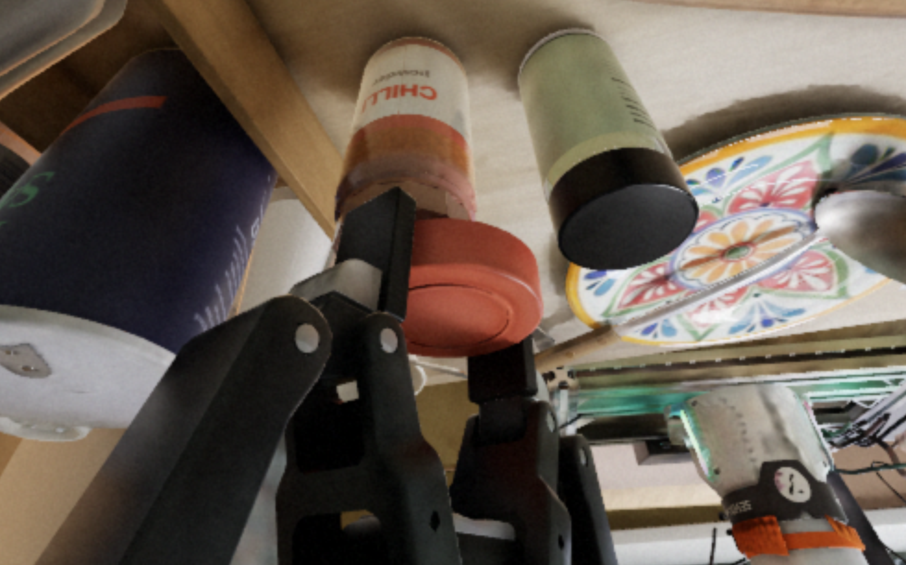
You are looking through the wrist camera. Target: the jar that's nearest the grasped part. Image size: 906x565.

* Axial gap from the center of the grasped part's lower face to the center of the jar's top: 18.1 mm
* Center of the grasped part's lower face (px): [447, 275]
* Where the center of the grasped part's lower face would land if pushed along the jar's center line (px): [446, 230]

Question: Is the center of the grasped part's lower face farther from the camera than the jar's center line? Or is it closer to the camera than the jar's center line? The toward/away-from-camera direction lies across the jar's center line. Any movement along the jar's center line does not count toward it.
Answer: Closer

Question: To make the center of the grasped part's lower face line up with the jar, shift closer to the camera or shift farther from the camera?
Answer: Farther
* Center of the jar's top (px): [403, 252]
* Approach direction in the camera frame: [-0.03, -0.72, 0.69]

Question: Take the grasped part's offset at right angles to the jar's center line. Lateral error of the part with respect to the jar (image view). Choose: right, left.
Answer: Right

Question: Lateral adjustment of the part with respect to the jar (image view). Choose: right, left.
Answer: Left
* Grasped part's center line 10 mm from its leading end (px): [446, 304]
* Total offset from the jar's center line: 19.0 mm
